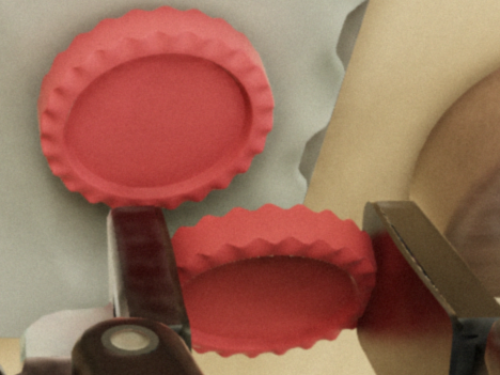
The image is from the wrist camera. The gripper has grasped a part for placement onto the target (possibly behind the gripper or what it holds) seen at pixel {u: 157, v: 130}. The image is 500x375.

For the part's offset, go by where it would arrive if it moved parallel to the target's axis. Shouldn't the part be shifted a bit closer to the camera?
Yes

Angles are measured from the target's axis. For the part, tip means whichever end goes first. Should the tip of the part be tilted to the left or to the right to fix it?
The tip should be tilted to the left.

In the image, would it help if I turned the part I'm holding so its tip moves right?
No

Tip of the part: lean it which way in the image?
Left

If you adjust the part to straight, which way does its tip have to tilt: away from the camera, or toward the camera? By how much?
Away from the camera, 10.0 degrees

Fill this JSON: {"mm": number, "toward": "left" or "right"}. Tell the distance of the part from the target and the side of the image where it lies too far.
{"mm": 9, "toward": "right"}

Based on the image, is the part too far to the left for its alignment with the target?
No

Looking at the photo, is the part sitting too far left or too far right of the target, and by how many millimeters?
Too far right, 9 mm
